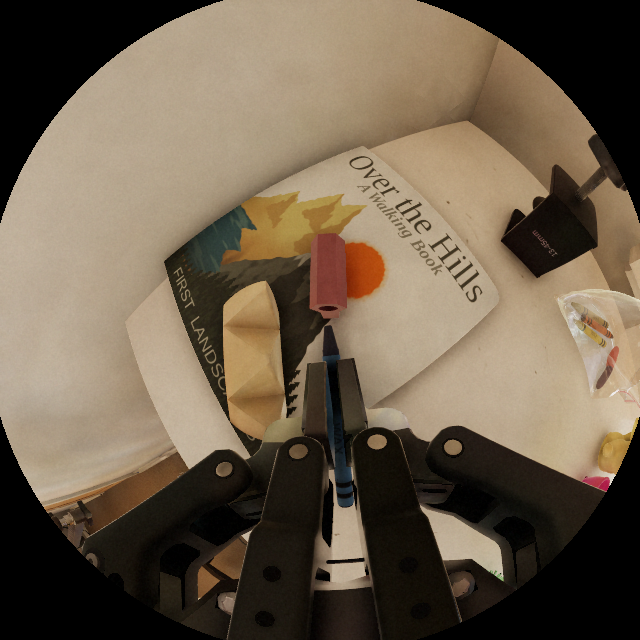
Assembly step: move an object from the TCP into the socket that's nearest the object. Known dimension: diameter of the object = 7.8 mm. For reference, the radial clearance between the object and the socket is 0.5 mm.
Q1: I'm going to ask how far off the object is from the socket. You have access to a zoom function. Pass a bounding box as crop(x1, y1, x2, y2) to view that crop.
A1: crop(280, 290, 390, 400)
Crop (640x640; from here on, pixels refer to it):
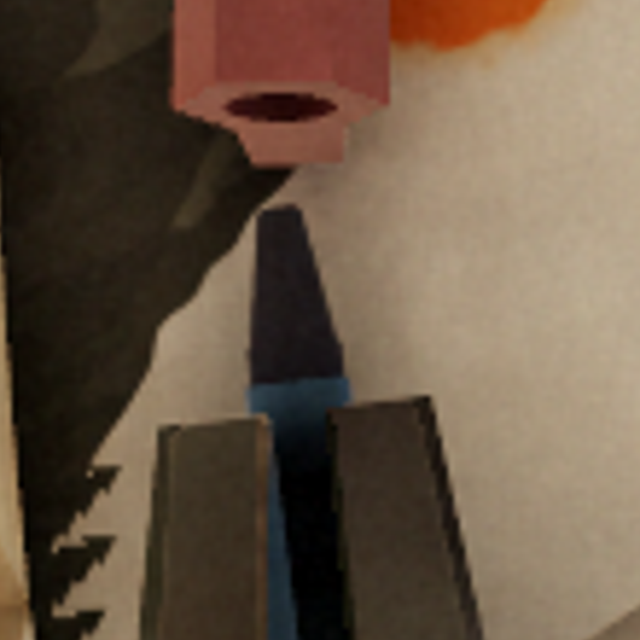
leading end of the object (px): [278, 208]
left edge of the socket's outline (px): [223, 108]
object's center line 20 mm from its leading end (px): [307, 477]
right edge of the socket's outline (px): [337, 108]
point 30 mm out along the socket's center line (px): [279, 503]

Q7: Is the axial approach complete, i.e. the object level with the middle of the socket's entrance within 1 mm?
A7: no
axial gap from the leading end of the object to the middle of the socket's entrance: 8 mm
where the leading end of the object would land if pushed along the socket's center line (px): [278, 102]

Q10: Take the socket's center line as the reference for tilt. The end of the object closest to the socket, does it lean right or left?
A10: It leans left.

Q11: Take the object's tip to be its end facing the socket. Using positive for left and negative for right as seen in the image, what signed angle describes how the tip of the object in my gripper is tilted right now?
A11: 6°

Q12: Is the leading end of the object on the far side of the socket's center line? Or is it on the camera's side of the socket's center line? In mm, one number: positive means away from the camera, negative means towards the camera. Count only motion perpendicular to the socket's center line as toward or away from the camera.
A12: -2

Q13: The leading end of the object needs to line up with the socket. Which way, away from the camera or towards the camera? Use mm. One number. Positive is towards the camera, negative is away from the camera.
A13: -2
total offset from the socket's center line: 2 mm
